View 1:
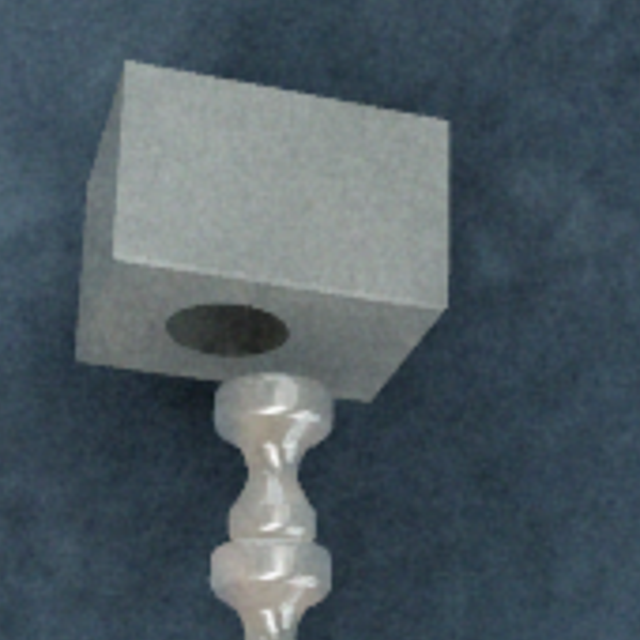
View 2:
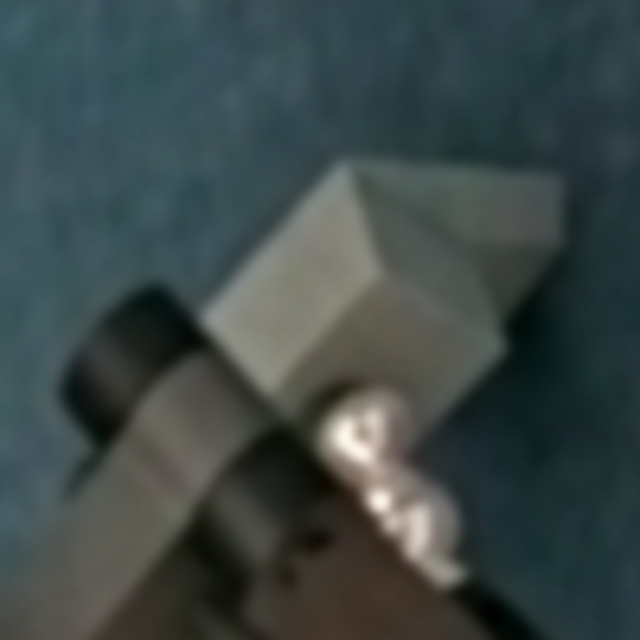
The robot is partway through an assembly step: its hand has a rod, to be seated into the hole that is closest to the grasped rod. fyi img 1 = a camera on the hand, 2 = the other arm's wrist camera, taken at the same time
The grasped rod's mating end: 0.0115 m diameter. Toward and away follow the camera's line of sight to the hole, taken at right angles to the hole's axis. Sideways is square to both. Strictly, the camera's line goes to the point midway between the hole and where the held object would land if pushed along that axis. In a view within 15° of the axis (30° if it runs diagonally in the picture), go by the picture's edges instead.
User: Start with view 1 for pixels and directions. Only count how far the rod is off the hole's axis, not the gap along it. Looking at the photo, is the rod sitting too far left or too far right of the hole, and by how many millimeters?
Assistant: Too far right, 5 mm
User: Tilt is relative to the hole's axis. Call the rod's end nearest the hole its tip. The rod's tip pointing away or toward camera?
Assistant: toward
